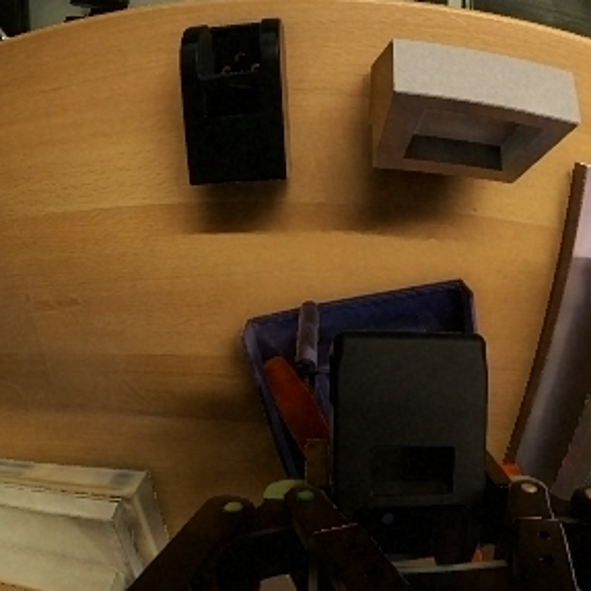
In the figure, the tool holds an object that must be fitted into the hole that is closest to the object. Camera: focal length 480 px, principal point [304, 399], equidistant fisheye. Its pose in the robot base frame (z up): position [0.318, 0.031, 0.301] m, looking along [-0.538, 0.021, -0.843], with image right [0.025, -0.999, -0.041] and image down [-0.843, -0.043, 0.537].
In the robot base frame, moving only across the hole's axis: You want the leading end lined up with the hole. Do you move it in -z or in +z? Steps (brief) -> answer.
Move right ≈ 25.0 mm, along [0.12, -0.97, 0.22]
Move away from the camera ≈ 25.3 mm, along [-0.46, -0.25, -0.85]
z: 25.0 × 0.22 + 25.3 × -0.85 = -16.0 mm
Answer: -z

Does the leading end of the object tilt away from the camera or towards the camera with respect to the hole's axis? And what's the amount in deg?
away, 1°

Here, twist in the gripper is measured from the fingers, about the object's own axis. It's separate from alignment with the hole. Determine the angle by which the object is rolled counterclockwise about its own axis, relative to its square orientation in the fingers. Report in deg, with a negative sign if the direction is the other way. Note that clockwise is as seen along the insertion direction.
1

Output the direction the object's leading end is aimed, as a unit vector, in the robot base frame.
[0.86, 0.04, -0.50]

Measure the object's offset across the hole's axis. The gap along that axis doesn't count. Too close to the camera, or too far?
Too close.

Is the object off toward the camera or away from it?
toward

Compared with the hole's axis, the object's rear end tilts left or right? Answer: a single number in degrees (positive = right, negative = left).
3

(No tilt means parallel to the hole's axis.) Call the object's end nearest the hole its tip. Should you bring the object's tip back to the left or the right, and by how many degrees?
The right, 3°

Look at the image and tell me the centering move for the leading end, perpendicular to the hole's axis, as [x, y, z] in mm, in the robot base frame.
[-8.6, -30.5, -16.2]

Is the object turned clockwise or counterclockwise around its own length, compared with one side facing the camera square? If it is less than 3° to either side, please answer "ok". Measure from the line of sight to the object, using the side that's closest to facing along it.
clockwise
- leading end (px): [400, 337]
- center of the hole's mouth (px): [468, 143]
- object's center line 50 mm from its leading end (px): [397, 488]
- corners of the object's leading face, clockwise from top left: [335, 329], [486, 332], [446, 343], [330, 341]
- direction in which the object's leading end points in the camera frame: [0.00, -1.00, -0.04]
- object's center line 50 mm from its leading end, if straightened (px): [391, 487]
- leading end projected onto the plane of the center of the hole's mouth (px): [401, 112]
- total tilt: 3°
